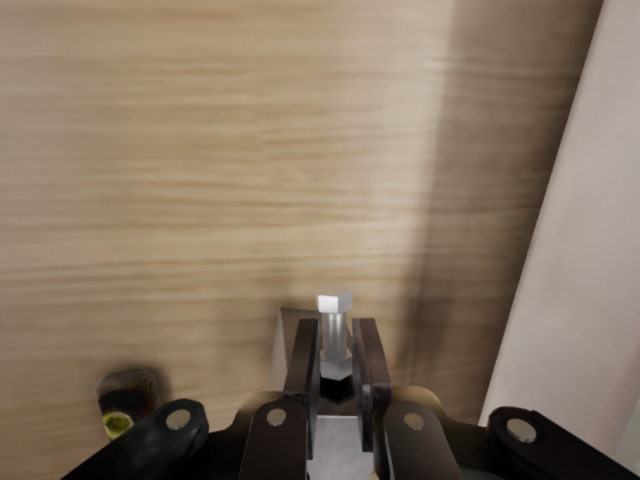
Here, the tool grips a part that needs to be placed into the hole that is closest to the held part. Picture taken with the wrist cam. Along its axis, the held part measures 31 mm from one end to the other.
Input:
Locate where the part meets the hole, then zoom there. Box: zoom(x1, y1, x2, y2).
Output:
zoom(240, 270, 400, 430)
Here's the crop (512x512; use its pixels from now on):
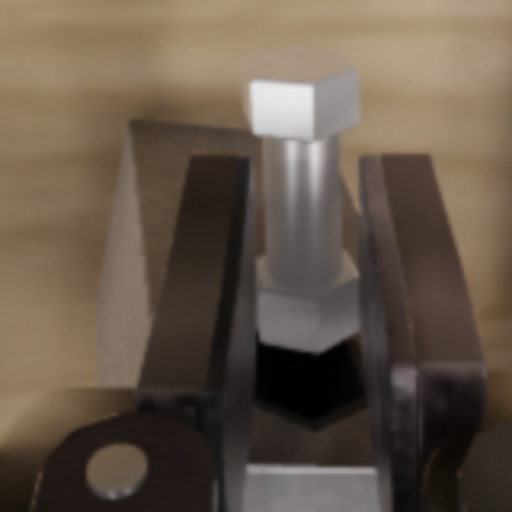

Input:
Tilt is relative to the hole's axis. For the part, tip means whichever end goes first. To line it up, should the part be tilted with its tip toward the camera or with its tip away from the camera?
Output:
Tilt it 2° with its tip away from the camera.

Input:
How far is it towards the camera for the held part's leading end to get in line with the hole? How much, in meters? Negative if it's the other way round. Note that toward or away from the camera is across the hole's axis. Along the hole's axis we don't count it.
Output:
0.003

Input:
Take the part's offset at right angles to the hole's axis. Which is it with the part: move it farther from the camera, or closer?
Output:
Move it closer to the camera, 3 mm.

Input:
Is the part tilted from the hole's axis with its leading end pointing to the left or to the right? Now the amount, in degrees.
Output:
right, 14 degrees

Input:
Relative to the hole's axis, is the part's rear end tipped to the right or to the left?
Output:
left
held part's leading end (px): (306, 322)
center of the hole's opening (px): (297, 367)
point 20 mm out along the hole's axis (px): (334, 214)
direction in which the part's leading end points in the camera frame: [0.03, 0.98, 0.19]
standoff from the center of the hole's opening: 0.004 m
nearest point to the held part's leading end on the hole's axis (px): (304, 336)
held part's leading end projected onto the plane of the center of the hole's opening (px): (299, 352)
